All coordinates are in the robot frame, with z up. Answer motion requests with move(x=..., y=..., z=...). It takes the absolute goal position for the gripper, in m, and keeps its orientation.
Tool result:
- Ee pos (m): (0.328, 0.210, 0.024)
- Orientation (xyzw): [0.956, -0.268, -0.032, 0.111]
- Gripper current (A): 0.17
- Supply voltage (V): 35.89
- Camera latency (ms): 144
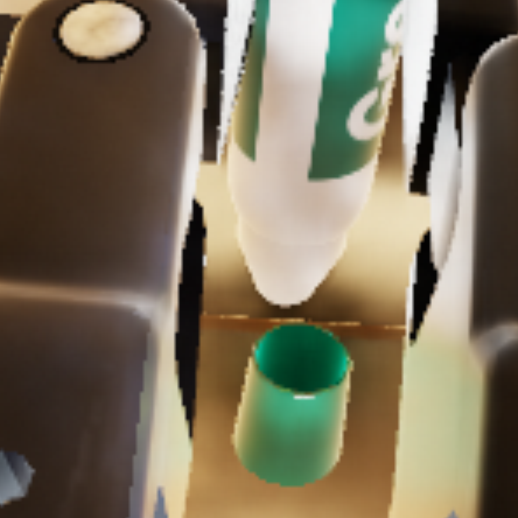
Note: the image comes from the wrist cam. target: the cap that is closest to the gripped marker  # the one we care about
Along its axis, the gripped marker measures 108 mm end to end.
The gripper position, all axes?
(0.328, 0.210, 0.024)
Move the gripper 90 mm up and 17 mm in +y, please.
move(x=0.328, y=0.227, z=0.114)
